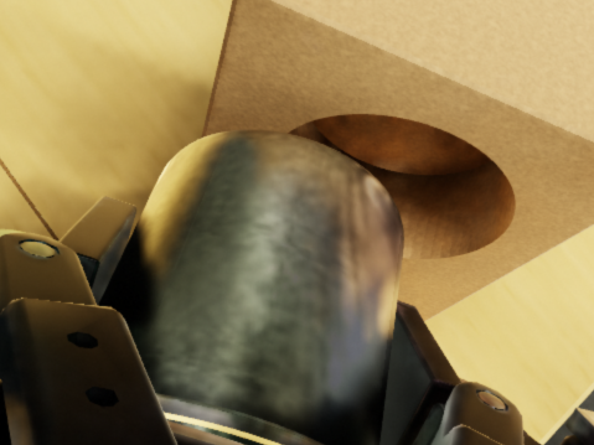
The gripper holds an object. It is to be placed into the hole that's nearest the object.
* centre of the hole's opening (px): x=386, y=198
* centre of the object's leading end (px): x=282, y=216
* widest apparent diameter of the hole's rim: 251 px
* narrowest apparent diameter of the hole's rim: 137 px
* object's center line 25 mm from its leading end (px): x=255, y=308
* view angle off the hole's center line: 58.1°
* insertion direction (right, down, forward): [0.26, -0.88, 0.39]
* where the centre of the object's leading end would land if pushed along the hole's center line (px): x=297, y=169
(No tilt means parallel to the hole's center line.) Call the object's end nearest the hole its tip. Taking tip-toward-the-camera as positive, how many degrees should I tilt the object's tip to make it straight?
8.7 degrees
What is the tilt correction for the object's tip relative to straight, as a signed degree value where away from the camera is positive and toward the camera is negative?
-8.7°
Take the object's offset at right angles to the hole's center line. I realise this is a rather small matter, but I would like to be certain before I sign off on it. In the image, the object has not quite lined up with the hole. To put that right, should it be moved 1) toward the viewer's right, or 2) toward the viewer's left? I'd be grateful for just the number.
1
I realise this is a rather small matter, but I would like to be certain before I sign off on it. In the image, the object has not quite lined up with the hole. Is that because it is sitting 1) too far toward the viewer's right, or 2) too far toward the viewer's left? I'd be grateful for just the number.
2
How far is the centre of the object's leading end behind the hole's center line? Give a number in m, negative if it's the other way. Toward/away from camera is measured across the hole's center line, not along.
-0.0017
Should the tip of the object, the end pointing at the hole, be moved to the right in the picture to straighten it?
Yes
